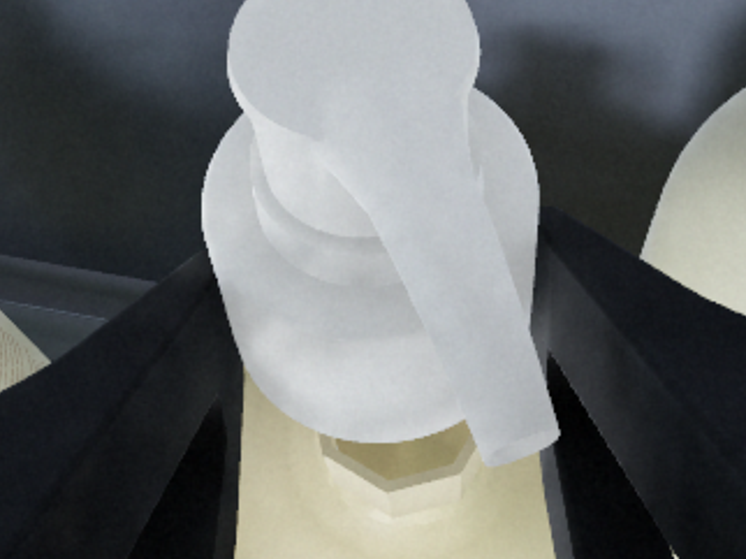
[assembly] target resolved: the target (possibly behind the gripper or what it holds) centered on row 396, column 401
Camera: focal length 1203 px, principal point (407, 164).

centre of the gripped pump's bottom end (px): (382, 299)
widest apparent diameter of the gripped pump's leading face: 299 px
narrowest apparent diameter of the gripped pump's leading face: 266 px
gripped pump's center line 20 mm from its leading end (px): (369, 189)
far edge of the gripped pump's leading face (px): (361, 176)
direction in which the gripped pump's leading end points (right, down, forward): [0.04, 0.56, 0.83]
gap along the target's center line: 36 mm
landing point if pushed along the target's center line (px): (399, 403)
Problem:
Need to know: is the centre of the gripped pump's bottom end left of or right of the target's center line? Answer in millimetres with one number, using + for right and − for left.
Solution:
0
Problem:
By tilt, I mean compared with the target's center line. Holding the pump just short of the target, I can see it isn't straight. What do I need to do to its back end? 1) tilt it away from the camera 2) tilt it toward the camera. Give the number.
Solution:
2
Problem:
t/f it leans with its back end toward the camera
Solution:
false
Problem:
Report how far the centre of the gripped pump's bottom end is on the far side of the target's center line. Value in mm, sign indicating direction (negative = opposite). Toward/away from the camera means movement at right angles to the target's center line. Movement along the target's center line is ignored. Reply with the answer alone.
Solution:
-1
